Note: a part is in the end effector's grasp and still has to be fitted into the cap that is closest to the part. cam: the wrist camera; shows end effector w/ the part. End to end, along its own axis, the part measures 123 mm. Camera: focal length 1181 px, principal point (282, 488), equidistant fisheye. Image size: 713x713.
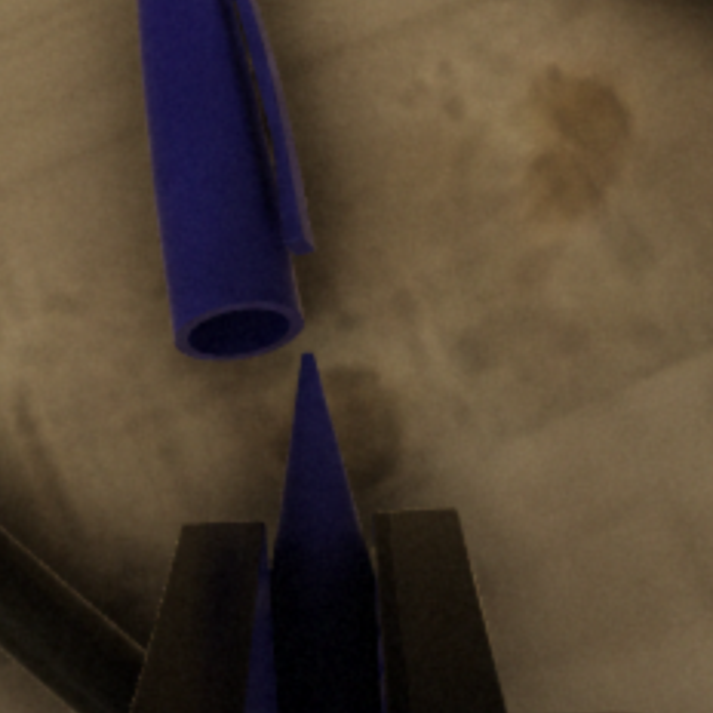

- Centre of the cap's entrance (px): (239, 332)

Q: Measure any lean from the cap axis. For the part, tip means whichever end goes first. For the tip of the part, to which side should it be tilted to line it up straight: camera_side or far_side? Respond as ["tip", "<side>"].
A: ["tip", "far_side"]
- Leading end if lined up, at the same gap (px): (247, 378)

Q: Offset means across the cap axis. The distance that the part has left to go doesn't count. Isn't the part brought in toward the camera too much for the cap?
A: Yes
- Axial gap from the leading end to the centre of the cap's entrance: 4.5 mm

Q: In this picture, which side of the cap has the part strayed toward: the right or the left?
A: It has strayed toward the right.

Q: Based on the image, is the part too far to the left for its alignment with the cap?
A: No
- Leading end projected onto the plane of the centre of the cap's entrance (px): (298, 306)
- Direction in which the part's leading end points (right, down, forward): [-0.05, -0.97, 0.26]

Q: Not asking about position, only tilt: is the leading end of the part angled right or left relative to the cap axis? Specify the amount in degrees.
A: Right, 6.7°

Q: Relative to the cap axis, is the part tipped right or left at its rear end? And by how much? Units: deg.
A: Left, 6.7°
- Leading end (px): (307, 353)
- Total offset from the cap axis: 6.4 mm
